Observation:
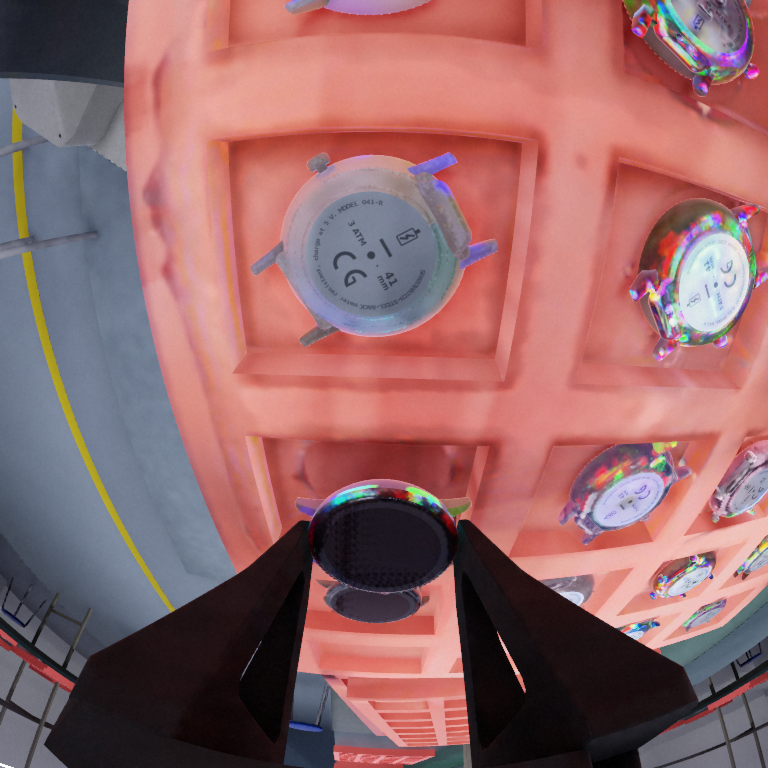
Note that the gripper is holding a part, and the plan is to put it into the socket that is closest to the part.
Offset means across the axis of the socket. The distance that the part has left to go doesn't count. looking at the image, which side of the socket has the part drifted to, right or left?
right
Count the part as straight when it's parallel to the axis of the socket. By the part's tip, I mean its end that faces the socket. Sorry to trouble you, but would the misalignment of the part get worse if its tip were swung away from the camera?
Yes
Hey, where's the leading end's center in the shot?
(383, 525)
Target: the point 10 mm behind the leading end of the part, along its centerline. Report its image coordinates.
(382, 549)
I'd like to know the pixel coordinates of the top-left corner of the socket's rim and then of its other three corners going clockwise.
(242, 433), (489, 445), (459, 560), (275, 550)
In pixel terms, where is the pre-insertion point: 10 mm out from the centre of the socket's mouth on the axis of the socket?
(362, 534)
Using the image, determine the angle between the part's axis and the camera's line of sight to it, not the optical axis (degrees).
42°
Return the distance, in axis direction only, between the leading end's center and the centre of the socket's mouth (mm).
6 mm
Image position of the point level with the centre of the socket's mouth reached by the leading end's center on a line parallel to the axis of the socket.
(384, 510)
